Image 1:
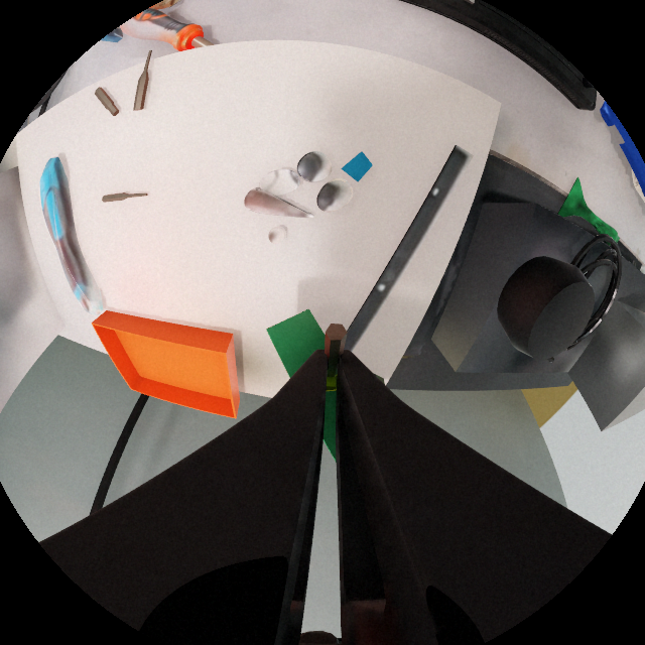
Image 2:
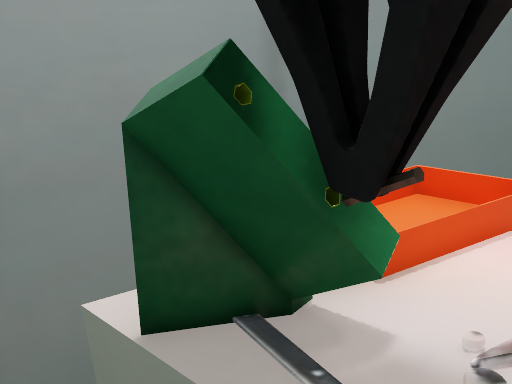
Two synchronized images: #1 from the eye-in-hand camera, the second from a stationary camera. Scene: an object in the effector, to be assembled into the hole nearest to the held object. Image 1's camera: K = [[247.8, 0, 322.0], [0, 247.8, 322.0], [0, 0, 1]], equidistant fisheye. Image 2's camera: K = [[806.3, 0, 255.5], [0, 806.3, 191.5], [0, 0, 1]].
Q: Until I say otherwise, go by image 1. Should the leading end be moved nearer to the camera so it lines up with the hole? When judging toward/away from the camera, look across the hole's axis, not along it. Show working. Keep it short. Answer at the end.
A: Image 1: leading end at (331, 371), hole at (330, 381)
Image 2: leading end at (346, 199), hole at (332, 196)
Let g be the gap along the axis, d the offset away from image 1's camera, and s the offset to the right in image 1
s ≈ 0.2 mm
In image 1 it looks 3.4 mm out along the axis: 0.26 g + 0.96 d = 3.4
In image 2 it looks 3.4 mm out along the axis: 0.75 g - 0.66 s = 3.4
Solving: g = 4.7 mm, d = 2.3 mm
Answer: Yes
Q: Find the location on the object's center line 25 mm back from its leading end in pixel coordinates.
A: (336, 335)
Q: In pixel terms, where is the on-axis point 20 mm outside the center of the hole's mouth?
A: (330, 360)
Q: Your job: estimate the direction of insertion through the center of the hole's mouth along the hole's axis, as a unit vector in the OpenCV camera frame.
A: [0.02, 0.49, 0.87]
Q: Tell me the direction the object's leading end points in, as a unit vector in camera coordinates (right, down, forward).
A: [-0.01, 0.49, 0.87]
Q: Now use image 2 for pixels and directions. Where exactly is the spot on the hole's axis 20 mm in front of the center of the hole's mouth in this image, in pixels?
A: (384, 177)
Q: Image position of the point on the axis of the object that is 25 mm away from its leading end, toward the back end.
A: (413, 177)
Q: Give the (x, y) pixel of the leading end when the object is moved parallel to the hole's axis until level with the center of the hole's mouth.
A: (335, 203)
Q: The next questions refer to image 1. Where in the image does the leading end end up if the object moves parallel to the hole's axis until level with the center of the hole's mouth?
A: (331, 375)
